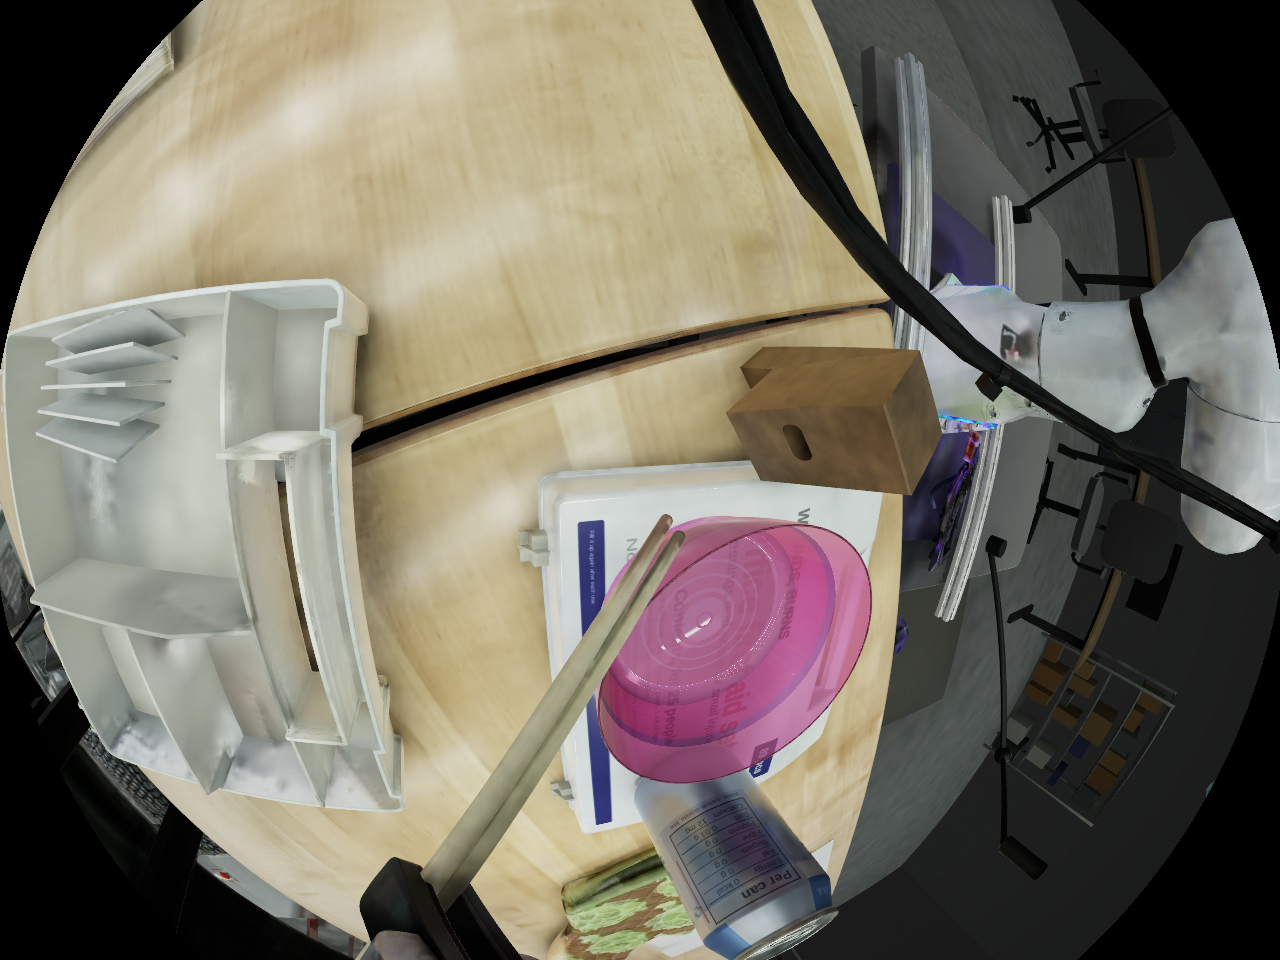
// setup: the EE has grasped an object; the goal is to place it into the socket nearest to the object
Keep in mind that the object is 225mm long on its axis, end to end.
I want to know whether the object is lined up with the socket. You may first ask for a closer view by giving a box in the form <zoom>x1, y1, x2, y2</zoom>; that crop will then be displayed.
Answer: <zoom>500, 330, 860, 690</zoom>
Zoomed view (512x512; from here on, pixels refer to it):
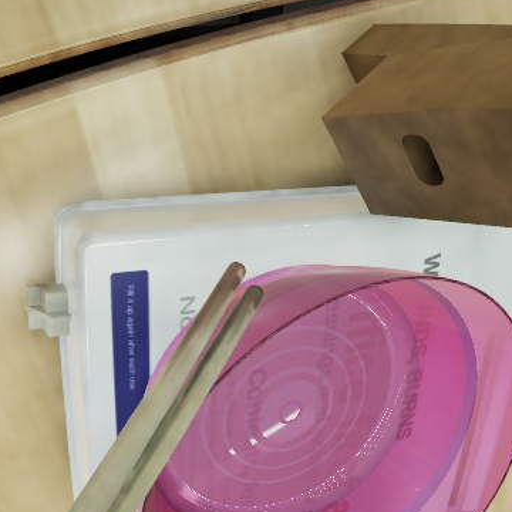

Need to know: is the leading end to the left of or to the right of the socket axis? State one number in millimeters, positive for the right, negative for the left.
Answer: -10.2

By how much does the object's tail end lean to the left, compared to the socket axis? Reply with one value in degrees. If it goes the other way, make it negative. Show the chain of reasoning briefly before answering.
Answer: Leading end at (248, 277)
30 mm back along its center line: (173, 400)
If it were straight, that would be at (141, 381)
The difference has a component of 36.0 px to the right
At about 5.44 px/mm, that's 36.0 / 5.44 = 6.6 mm
Its tail end leans asin(6.6 / 30) = 13° that way, so its leading end points to the left
=> -13

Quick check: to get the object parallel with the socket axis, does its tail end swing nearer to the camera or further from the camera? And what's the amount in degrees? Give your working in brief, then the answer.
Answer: If it were straight, the object would be seen about 69° from end-on
It's seen about 60° from end-on
Its tail end leans 69 - 60 = 9° nearer to the camera, so its leading end points further from the camera
=> 9 degrees further

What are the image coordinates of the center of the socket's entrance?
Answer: (422, 160)

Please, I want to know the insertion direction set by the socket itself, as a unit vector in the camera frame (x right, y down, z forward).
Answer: [0.69, -0.62, 0.36]

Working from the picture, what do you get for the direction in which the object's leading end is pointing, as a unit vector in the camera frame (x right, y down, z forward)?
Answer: [0.49, -0.69, 0.54]

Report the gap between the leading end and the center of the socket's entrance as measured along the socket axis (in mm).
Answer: 52.3

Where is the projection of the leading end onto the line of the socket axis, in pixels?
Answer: (284, 313)

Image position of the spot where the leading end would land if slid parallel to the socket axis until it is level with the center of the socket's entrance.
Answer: (393, 130)
